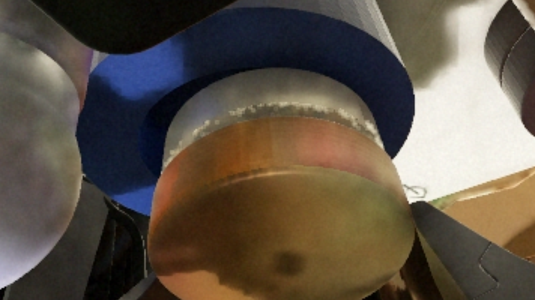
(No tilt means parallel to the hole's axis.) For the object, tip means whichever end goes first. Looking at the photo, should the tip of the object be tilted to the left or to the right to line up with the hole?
To the left.
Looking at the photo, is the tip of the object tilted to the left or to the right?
To the right.
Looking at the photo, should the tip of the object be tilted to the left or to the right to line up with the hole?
To the left.
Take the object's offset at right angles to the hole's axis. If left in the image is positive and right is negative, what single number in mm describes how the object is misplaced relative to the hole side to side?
-8.1 mm
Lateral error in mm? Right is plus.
8.1 mm
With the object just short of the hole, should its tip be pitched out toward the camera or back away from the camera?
Out toward the camera
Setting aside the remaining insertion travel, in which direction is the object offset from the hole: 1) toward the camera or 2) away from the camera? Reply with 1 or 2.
1
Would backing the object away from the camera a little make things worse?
No
